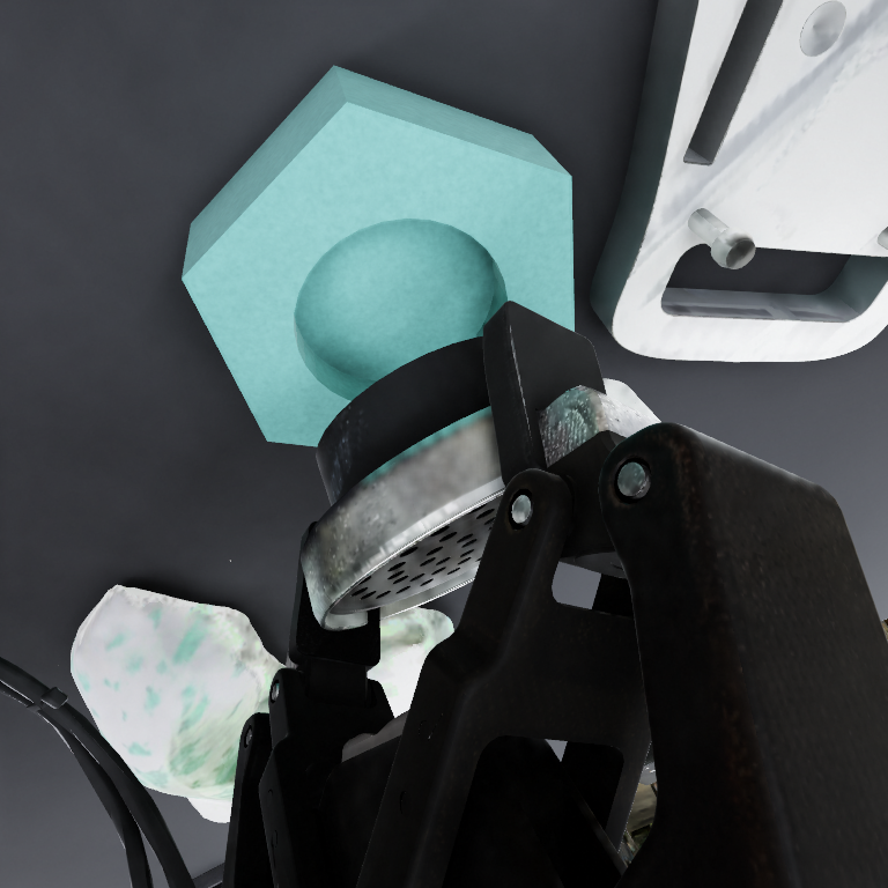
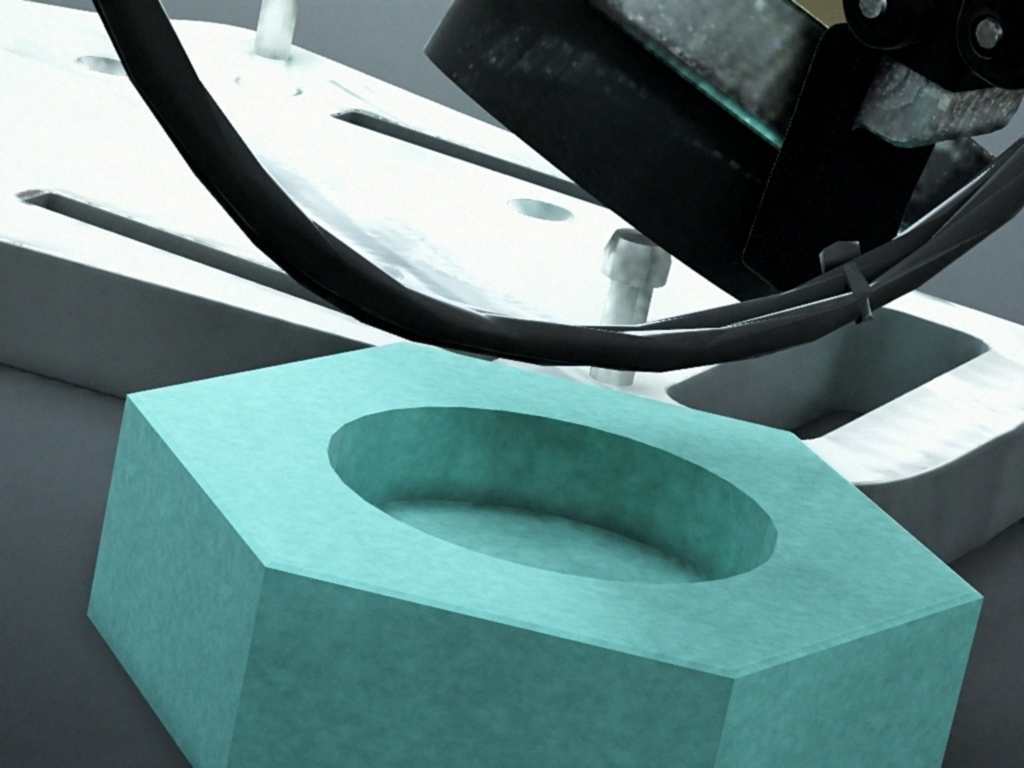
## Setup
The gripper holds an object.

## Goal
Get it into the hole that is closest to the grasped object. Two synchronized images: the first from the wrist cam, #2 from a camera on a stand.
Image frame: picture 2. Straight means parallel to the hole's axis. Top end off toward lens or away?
away

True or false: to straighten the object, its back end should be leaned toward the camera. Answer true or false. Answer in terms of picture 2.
true

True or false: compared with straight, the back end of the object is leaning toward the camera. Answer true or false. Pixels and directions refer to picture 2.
false

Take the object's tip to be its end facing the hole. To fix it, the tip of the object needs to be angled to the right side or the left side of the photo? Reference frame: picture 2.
It needs to be angled to the right side.

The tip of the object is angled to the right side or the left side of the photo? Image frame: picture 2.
It is angled to the left side.

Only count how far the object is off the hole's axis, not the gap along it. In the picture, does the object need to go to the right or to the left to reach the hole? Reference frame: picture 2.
It needs to go to the right.

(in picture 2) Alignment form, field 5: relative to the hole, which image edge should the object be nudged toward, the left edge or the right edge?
Right edge
